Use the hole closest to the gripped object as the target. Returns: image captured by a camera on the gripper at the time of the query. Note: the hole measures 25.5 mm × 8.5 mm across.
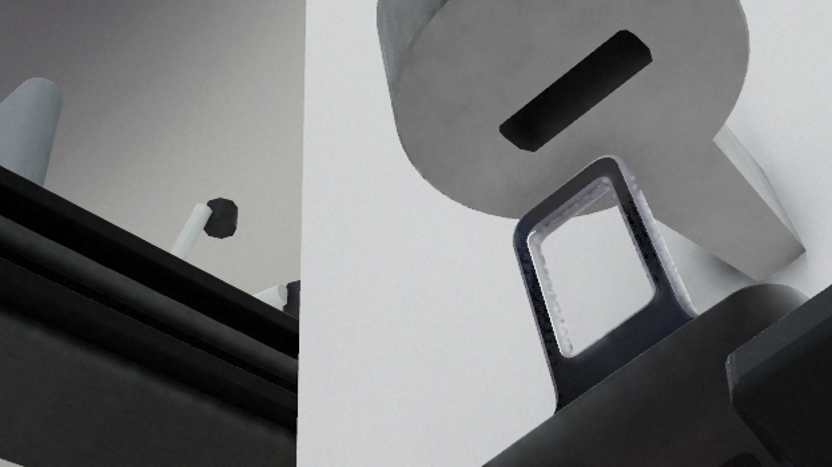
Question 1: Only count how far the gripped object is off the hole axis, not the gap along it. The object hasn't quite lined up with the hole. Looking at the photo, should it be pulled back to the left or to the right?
It should be pulled back to the right.

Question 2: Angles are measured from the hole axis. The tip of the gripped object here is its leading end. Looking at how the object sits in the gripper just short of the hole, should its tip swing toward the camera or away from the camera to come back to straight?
Its tip should swing 5° toward the camera.

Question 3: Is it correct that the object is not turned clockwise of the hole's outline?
No

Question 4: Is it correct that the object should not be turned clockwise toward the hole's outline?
Yes
